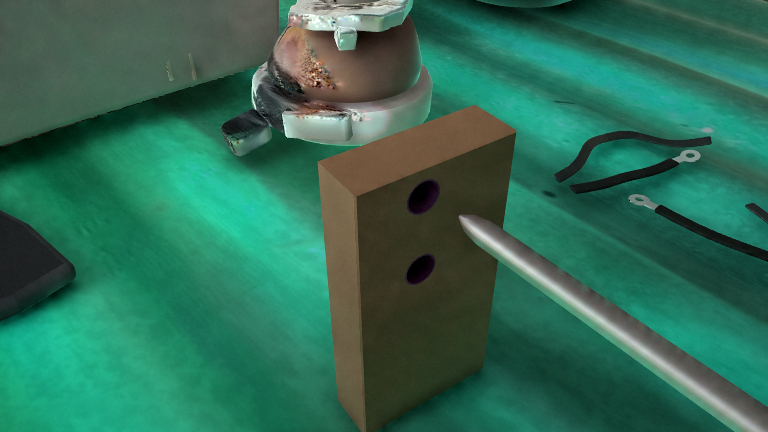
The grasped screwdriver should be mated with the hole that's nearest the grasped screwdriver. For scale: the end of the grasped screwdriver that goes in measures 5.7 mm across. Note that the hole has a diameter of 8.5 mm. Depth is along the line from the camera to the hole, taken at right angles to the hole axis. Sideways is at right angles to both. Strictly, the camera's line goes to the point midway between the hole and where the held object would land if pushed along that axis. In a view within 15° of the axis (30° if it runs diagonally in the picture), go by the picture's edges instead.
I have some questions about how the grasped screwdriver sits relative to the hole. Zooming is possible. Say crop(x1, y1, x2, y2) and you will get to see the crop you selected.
crop(370, 140, 550, 320)
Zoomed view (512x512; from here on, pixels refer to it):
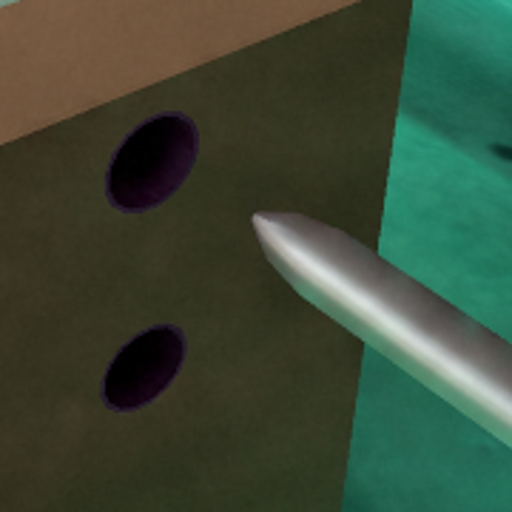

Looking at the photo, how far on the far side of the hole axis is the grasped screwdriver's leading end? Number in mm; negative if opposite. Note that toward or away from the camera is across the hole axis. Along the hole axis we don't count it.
1

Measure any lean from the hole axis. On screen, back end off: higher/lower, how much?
Higher, 3.0°

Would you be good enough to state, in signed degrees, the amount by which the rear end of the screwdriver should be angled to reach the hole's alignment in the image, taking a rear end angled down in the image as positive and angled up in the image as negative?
+3.0°

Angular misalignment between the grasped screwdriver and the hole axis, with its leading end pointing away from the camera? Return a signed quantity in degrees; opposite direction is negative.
4.6

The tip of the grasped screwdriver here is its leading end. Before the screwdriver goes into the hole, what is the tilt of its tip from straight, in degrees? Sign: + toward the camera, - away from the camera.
-4.6°
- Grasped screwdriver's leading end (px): (257, 218)
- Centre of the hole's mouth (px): (152, 163)
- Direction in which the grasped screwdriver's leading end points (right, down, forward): [-0.55, -0.44, 0.71]
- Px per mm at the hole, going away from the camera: 7.8
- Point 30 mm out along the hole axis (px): (409, 375)

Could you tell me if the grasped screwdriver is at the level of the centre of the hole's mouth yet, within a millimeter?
No
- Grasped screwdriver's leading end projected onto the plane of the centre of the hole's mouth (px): (175, 152)
